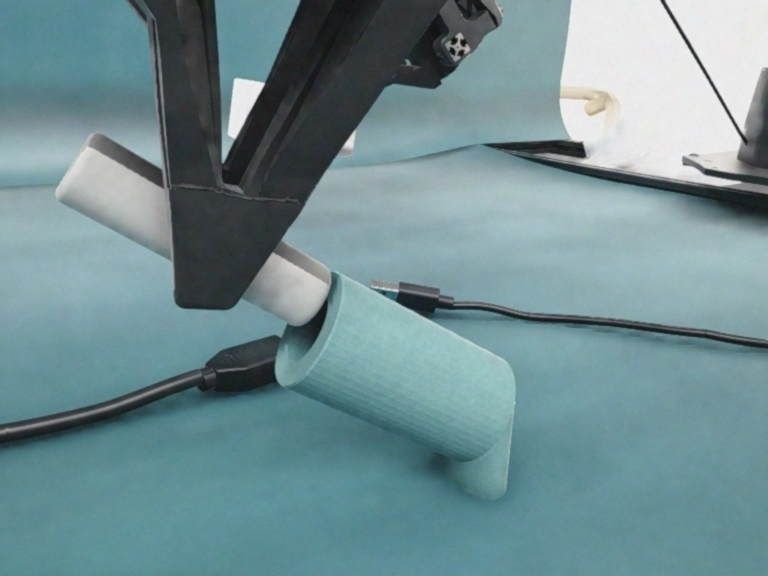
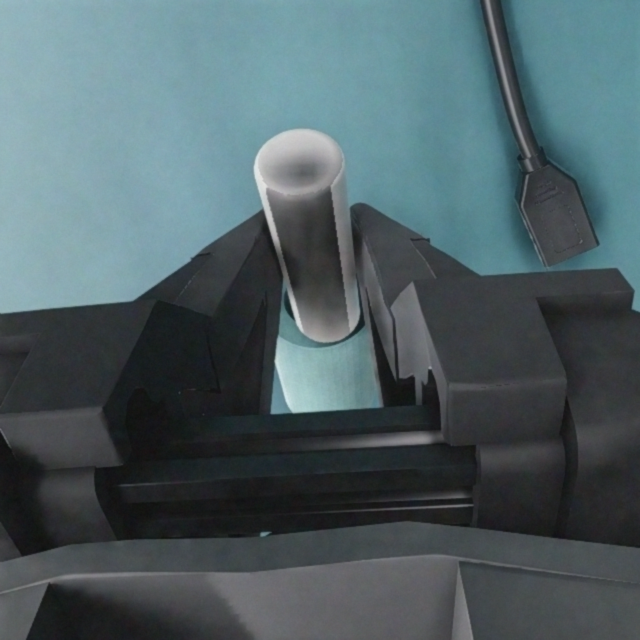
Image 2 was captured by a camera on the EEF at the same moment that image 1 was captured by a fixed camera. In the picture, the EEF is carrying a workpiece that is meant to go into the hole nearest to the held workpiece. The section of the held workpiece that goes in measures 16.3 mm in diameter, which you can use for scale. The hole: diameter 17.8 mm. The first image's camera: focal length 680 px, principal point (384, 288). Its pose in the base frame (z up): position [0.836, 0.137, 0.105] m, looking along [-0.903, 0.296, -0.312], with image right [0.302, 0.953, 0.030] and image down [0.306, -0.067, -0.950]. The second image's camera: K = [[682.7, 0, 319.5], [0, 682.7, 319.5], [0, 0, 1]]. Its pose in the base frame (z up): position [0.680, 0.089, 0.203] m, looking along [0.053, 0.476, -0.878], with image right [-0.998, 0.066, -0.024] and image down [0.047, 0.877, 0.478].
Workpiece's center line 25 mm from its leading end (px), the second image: (318, 262)
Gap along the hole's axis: 0.0013 m

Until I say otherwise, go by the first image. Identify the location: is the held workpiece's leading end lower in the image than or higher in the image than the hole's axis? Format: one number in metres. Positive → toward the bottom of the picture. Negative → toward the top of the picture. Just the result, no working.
-0.0067

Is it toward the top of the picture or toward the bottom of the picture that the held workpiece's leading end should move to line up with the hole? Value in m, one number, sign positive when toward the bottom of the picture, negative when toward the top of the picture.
0.0067
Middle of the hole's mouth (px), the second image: (318, 298)
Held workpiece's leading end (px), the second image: (327, 316)
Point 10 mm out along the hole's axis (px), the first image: (270, 309)
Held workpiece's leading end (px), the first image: (314, 298)
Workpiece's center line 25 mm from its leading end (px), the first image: (221, 246)
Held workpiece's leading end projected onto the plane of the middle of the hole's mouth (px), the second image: (328, 318)
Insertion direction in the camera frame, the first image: [0.80, 0.43, 0.41]
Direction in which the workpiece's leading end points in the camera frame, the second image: [0.09, 0.46, 0.88]
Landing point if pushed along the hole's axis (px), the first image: (318, 300)
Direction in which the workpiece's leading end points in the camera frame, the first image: [0.77, 0.46, 0.44]

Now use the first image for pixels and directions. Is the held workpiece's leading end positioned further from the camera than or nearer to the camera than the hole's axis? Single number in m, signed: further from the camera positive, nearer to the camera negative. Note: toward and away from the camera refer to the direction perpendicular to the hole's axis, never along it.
0.0011

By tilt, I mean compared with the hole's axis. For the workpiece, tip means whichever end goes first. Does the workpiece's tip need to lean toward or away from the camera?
It needs to lean toward the camera.
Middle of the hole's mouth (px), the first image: (307, 327)
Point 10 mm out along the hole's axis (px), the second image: (315, 276)

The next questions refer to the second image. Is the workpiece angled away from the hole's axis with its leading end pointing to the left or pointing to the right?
Right

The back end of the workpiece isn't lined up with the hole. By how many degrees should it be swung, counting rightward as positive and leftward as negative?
+1.6°
